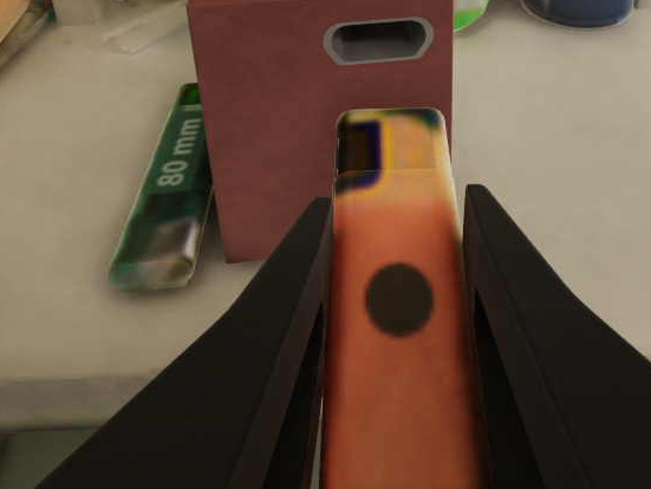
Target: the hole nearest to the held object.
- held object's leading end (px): (390, 120)
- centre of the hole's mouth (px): (379, 41)
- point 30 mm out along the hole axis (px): (394, 119)
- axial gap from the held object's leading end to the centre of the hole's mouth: 26 mm
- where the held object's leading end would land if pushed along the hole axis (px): (377, 54)
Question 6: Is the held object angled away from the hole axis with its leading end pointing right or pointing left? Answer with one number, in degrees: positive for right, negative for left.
7
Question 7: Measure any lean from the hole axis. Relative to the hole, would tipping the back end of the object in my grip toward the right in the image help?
Yes
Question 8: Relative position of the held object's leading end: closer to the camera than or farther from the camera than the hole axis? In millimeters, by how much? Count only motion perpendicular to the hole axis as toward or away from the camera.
4 mm farther
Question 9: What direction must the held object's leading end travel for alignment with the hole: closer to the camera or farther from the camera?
closer
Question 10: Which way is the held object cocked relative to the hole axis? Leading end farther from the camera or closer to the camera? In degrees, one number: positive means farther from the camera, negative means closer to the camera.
-14
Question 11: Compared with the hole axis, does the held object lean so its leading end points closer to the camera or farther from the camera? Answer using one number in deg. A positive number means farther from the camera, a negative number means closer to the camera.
-14
